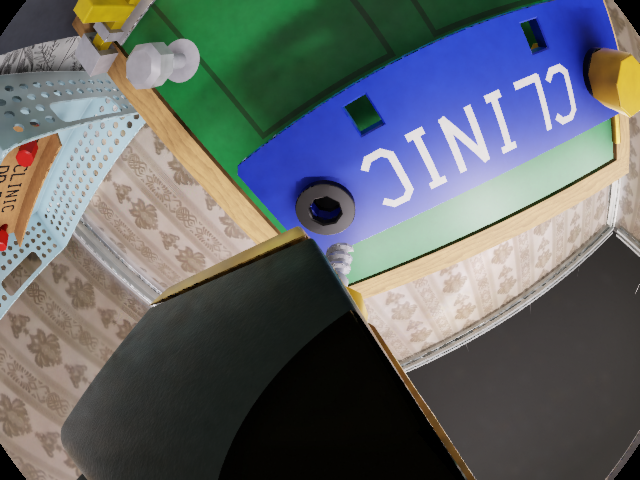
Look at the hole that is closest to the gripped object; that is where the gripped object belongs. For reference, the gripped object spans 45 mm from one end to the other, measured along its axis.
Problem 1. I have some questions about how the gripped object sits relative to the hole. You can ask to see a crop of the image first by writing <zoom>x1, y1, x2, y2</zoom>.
<zoom>300, 180, 420, 300</zoom>
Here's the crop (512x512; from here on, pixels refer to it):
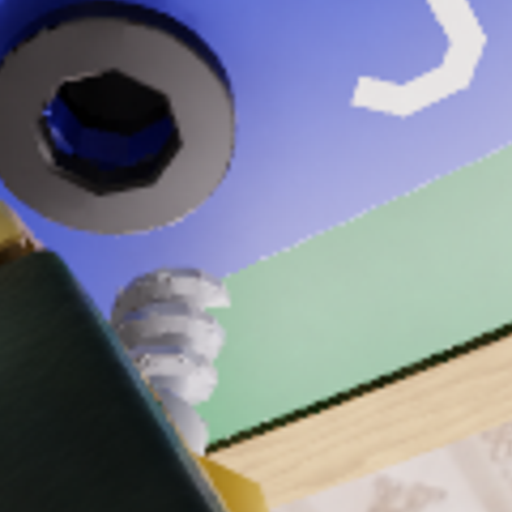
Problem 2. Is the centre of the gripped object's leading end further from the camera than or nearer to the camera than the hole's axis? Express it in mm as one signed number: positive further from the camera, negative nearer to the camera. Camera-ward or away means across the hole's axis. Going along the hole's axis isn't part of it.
9.8
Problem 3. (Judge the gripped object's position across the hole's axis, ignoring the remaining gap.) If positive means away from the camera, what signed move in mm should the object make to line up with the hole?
-9.8 mm
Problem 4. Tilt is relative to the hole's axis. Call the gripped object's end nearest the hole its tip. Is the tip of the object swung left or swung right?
It's swung right.
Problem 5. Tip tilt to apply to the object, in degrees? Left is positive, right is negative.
+6.5°
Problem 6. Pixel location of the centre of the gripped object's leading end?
[174, 290]
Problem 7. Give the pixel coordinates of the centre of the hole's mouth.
[106, 134]
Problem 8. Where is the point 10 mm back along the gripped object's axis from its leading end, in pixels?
[157, 365]
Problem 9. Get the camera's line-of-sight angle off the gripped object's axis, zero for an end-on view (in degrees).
40.4 deg
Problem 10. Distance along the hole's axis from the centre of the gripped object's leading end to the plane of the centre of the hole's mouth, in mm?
9.7 mm
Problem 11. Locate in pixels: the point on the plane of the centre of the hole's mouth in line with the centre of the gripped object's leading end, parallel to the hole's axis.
[178, 226]
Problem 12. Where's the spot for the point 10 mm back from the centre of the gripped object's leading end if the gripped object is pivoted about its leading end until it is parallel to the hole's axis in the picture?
[170, 367]
